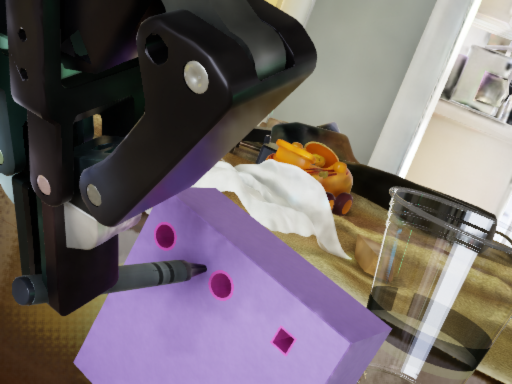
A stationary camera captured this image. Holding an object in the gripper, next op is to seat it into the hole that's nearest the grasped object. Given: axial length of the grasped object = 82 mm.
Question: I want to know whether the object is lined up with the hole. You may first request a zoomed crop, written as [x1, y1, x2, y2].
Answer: [140, 220, 240, 320]
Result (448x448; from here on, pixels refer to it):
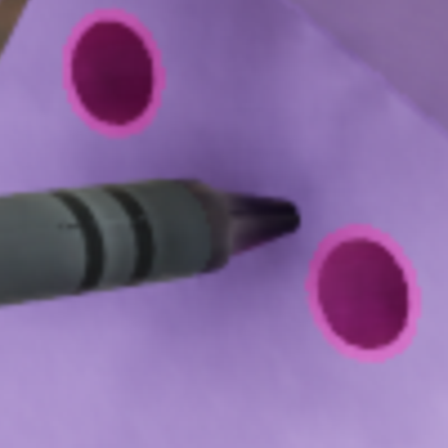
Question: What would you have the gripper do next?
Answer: Shift the object 7 mm down in the image and 6 mm closer to the camera. Then push it straight in.
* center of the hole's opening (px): [363, 295]
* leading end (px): [290, 215]
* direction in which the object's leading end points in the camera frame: [0.55, 0.00, 0.83]
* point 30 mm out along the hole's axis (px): [121, 333]
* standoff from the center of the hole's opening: 0 mm
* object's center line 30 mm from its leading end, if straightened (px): [44, 245]
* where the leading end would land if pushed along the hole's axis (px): [291, 215]
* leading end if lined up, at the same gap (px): [361, 295]
